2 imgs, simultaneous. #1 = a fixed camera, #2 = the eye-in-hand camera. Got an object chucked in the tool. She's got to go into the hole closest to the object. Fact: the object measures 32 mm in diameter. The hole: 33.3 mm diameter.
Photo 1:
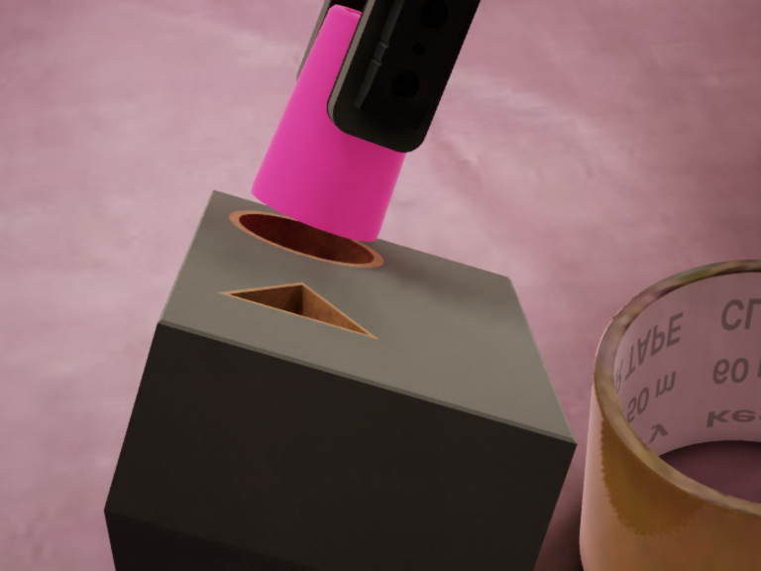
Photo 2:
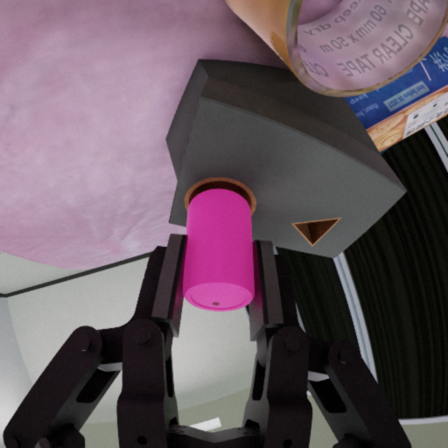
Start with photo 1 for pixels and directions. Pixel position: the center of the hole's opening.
(306, 238)
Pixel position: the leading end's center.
(313, 214)
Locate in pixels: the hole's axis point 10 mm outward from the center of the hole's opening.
(319, 198)
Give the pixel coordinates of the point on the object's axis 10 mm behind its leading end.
(329, 174)
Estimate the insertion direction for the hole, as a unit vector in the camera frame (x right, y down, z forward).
[-0.29, 0.93, 0.22]
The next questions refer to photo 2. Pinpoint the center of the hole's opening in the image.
(220, 205)
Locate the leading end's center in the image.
(219, 213)
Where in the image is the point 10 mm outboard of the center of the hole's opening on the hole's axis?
(219, 219)
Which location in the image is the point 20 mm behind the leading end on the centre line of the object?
(218, 244)
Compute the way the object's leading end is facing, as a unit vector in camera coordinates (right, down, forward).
[0.01, -0.71, 0.70]
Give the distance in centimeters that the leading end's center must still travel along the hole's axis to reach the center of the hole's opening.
0.60 cm
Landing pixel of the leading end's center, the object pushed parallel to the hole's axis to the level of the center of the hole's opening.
(219, 205)
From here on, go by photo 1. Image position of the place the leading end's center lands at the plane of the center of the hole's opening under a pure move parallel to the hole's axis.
(306, 238)
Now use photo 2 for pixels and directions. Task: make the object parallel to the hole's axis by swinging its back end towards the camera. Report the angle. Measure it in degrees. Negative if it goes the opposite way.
-5
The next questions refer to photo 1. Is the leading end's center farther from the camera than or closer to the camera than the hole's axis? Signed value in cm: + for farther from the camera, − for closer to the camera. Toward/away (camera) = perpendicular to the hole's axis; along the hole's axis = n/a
+0.02
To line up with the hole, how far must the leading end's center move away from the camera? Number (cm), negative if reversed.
-0.02
